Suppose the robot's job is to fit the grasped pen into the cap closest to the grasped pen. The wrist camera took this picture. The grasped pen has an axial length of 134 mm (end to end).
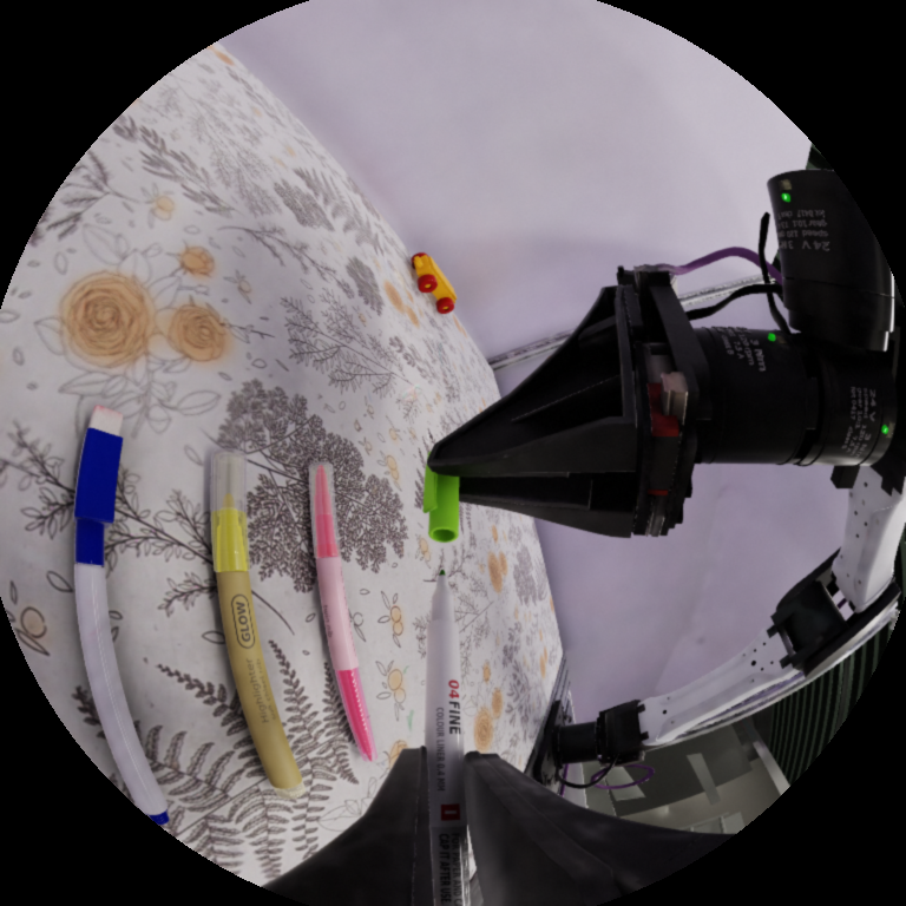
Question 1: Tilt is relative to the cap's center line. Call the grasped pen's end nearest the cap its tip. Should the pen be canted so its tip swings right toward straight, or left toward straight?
Right
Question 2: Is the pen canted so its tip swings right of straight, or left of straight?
Left
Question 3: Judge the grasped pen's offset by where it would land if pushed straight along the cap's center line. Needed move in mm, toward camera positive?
6 mm
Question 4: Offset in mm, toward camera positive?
-6 mm
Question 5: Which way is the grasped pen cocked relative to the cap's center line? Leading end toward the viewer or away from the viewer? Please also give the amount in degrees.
12° away
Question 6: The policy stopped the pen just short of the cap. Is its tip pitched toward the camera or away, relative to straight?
Its tip is pitched away from the camera.
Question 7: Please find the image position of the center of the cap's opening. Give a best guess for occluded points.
(443, 535)
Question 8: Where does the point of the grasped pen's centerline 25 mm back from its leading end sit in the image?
(442, 630)
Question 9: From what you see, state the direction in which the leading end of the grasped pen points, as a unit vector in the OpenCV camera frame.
[-0.02, -0.54, 0.84]
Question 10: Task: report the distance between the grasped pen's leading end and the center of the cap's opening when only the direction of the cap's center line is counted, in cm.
1.1
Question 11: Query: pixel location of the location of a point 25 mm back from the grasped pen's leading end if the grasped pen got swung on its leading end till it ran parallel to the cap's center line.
(440, 635)
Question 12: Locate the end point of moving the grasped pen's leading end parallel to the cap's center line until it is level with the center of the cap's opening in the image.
(443, 542)
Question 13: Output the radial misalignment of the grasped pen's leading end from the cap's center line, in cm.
0.6
